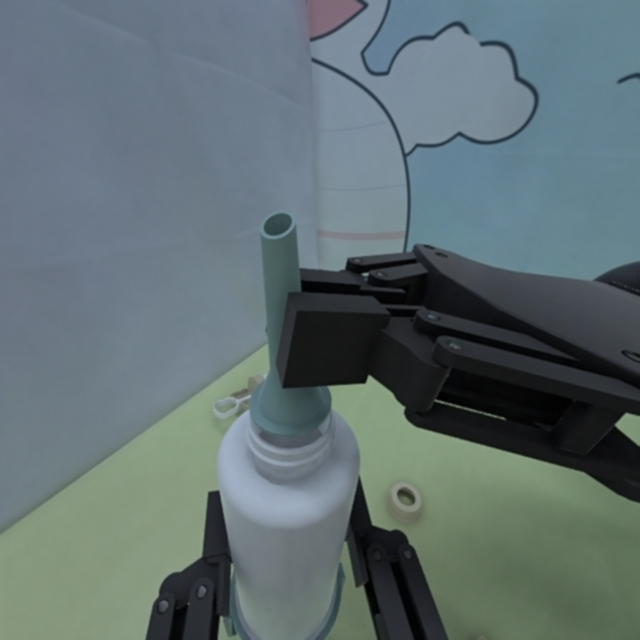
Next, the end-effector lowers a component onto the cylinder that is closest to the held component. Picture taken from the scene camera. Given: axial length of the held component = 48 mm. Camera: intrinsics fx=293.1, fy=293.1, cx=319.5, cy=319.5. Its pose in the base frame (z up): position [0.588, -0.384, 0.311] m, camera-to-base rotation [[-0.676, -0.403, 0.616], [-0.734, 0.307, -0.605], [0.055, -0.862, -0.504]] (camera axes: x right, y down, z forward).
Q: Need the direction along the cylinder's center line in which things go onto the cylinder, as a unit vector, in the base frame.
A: [0.00, 0.00, -1.00]
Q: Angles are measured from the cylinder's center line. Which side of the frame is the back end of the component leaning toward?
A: Left
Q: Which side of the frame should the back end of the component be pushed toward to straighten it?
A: Right
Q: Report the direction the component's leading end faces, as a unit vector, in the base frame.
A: [-0.01, -0.06, -1.00]
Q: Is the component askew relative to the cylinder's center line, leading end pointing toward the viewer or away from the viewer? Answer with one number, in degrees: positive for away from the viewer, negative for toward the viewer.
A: 1.7
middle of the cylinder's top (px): (291, 414)
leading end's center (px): (291, 402)
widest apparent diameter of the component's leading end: 82 px
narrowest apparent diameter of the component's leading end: 63 px
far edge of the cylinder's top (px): (291, 384)
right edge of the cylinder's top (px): (334, 413)
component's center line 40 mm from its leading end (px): (280, 258)
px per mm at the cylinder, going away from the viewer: 2.9
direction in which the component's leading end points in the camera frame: [0.00, 0.85, 0.53]
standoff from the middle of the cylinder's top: 5 mm
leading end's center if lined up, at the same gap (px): (291, 401)
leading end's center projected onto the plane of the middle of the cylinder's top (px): (290, 414)
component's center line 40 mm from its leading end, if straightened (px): (292, 255)
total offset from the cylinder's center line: 0 mm
